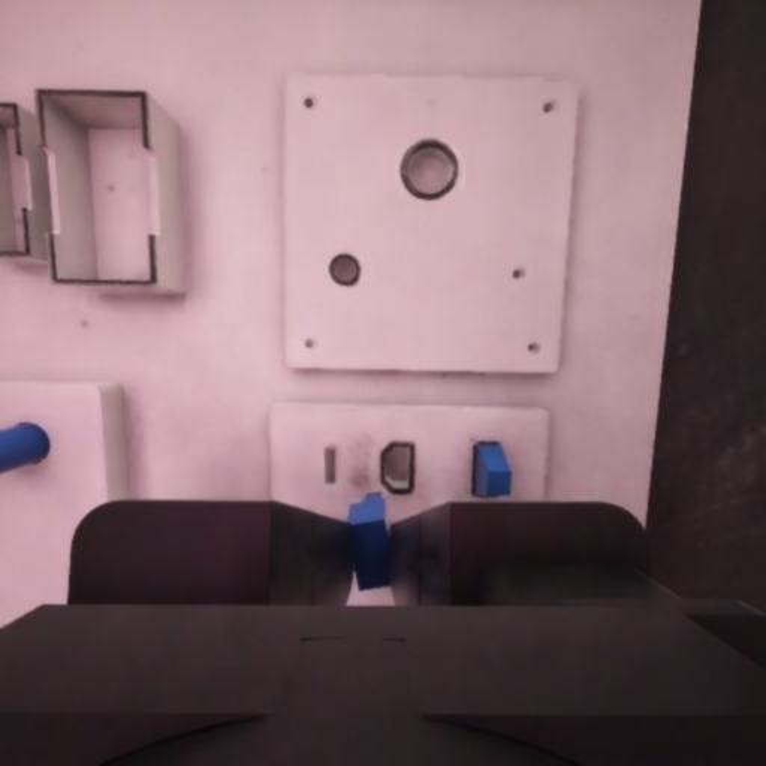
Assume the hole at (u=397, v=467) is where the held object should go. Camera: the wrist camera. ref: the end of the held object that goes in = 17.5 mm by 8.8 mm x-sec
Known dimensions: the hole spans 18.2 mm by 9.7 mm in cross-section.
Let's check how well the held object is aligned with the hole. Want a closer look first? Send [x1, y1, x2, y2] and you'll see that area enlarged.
[300, 390, 500, 590]
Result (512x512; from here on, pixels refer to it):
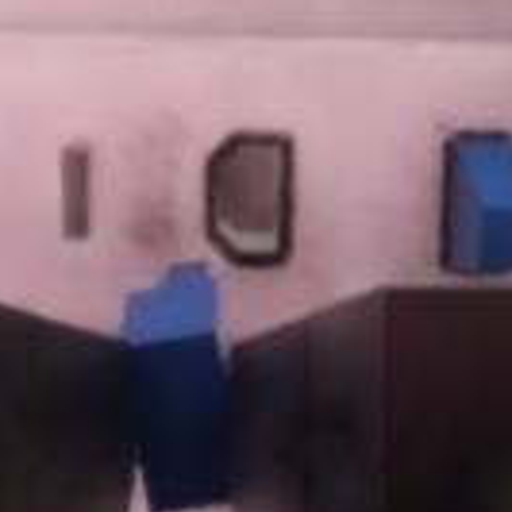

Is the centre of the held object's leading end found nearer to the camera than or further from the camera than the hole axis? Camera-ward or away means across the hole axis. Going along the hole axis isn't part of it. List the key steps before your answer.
Leading end at (188, 324), hole at (250, 198)
Gap along the axis ≈ 22.1 mm
Pushed straight in, it lands at (192, 260)
Its miss has a component of 60.6 px further from the camera
Scale that way ≈ 5.88 px/mm
Offset = 60.6 / 5.88 = 10.3 mm
So: Further

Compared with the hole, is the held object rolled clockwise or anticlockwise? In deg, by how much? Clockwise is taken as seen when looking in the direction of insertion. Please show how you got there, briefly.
Across its leading end, its midline runs from (157, 329) to (219, 318)
Matched to the hole, that would run from (157, 323) to (220, 324)
So it's rolled about 11° anticlockwise
So: Anticlockwise, 11°

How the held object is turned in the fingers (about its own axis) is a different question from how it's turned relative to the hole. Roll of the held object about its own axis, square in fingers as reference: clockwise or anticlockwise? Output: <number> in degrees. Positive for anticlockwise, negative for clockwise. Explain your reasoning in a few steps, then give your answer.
Across its leading end, its midline runs from (157, 329) to (219, 318)
Square in the fingers, that would run from (157, 323) to (220, 324)
So it's rolled about 11° anticlockwise
So: 11

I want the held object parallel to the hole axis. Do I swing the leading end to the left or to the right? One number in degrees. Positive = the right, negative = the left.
0

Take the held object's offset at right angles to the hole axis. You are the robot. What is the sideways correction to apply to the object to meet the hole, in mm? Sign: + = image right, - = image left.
+9.6 mm

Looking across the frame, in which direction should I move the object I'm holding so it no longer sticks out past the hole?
To the right.

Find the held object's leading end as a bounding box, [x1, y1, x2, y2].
[151, 260, 229, 381]

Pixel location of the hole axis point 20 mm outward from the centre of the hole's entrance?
(255, 246)

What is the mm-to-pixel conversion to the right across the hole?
6.1

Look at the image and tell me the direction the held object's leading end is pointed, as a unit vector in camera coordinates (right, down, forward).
[0.00, -0.10, 1.00]

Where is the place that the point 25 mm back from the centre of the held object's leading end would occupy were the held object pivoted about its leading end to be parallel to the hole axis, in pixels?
(182, 427)

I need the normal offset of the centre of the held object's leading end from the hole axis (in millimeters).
14.1 mm
